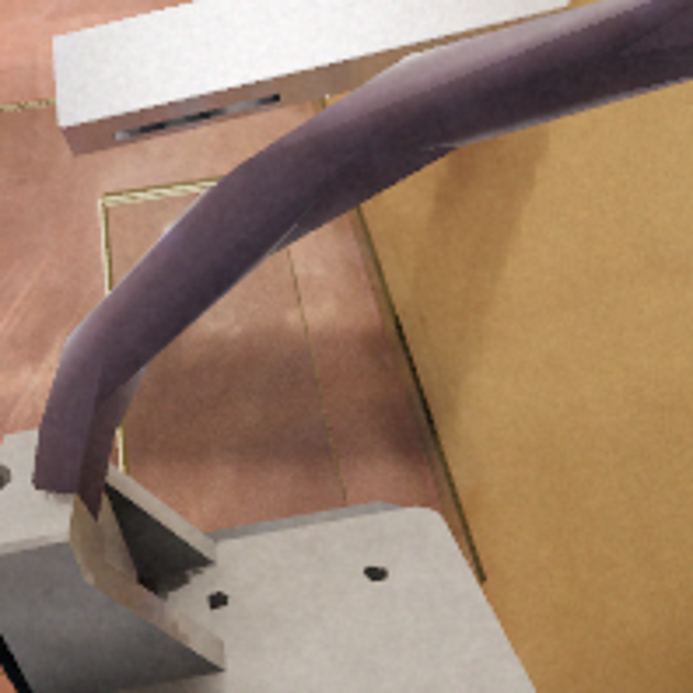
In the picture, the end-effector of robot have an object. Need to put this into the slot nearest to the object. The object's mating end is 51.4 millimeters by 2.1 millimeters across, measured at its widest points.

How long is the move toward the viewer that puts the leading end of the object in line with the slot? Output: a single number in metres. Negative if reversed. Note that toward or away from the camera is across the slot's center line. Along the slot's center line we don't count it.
0.002
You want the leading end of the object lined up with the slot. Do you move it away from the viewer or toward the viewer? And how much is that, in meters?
0.002 m toward
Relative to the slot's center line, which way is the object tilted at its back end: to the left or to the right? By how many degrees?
1° left
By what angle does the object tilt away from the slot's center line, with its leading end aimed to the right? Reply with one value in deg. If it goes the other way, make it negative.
1
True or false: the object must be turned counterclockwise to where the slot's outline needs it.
True
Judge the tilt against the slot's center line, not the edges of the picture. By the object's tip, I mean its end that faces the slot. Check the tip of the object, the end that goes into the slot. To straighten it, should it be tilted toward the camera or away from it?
Away from it
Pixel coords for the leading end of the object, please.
[185, 181]
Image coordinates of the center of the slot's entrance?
[196, 117]
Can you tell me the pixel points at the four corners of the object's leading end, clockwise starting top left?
[101, 193], [269, 165], [269, 169], [102, 198]
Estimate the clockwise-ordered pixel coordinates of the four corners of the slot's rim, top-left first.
[112, 133], [279, 93], [280, 101], [115, 140]
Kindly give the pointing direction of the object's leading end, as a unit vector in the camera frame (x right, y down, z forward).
[-0.15, -0.92, 0.37]
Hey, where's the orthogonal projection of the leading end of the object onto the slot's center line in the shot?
[207, 173]
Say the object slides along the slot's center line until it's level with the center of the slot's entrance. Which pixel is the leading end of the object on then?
[176, 125]
